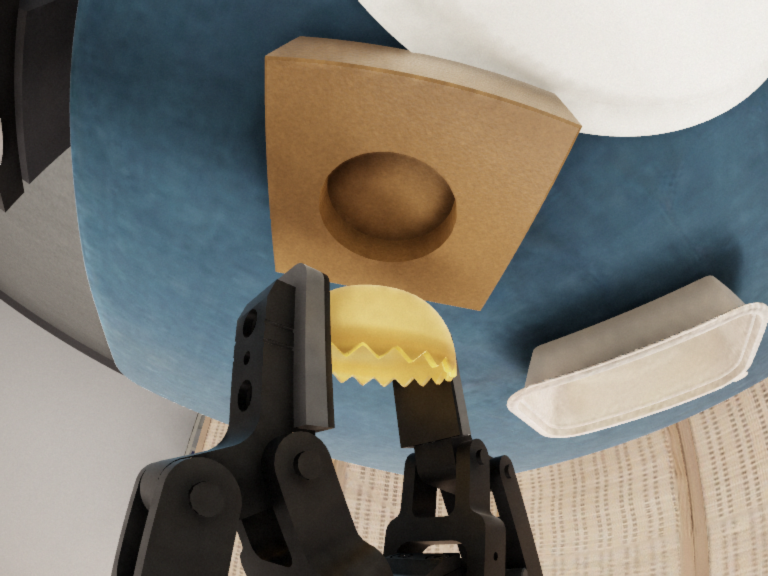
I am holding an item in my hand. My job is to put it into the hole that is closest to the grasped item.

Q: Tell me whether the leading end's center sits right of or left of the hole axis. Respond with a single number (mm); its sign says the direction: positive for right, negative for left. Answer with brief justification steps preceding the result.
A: Leading end at [374, 300], hole at [386, 213]
Gap along the axis ≈ 37.1 mm
Pushed straight in, it lands at [388, 219]
Its miss has a component of 2.8 px right
Scale that way ≈ 2.81 px/mm
Offset = 2.8 / 2.81 = 1.0 mm
=> 1.0
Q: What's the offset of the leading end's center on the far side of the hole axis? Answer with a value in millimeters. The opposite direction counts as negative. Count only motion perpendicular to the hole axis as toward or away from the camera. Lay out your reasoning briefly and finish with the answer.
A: Leading end at [374, 300], hole at [386, 213]
Gap along the axis ≈ 37.1 mm
Pushed straight in, it lands at [388, 219]
Its miss has a component of 6.2 px away from the camera
Scale that way ≈ 2.18 px/mm
Offset = 6.2 / 2.18 = 2.8 mm
=> 2.8
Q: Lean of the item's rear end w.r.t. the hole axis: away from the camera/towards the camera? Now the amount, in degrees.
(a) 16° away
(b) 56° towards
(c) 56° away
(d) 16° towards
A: a
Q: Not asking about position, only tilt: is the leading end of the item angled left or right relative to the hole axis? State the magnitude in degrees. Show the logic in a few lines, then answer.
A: Leading end at [374, 300]
20 mm back along its center line: [369, 369]
If it were straight, that would be at [364, 362]
The difference has a component of 6.0 px right
At about 3.81 px/mm, that's 6.0 / 3.81 = 1.6 mm
Its rear end leans asin(1.6 / 20) = 5° that way, so its leading end points left
=> left, 5°
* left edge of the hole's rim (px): [318, 202]
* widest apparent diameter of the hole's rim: 139 px
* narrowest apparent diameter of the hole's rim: 109 px
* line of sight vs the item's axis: 69°
